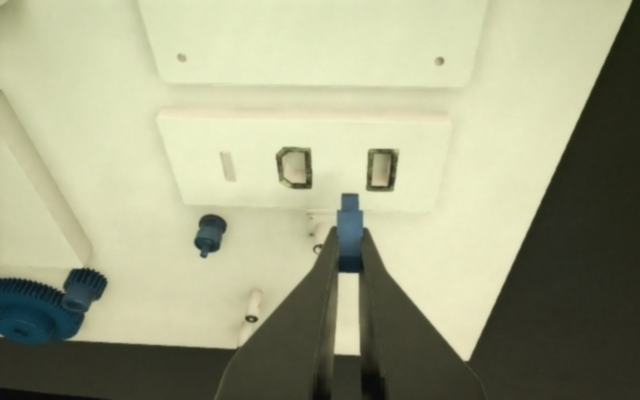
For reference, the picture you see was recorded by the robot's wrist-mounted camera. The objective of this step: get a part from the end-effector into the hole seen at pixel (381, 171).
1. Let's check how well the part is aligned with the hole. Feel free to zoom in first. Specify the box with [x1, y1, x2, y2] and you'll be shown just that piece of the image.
[250, 100, 440, 290]
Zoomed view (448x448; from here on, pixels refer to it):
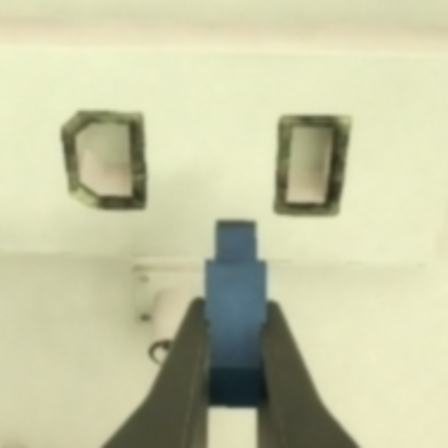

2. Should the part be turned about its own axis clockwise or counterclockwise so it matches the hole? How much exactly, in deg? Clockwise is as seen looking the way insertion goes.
0.1 degrees clockwise

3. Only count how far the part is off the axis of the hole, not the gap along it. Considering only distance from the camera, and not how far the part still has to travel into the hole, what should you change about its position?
Move it farther from the camera
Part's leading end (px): [234, 260]
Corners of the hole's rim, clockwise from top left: [291, 125], [335, 126], [326, 207], [285, 206]
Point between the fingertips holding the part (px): [237, 332]
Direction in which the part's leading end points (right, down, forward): [0.05, -0.71, 0.70]
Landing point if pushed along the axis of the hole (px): [237, 158]
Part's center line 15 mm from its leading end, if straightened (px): [232, 331]
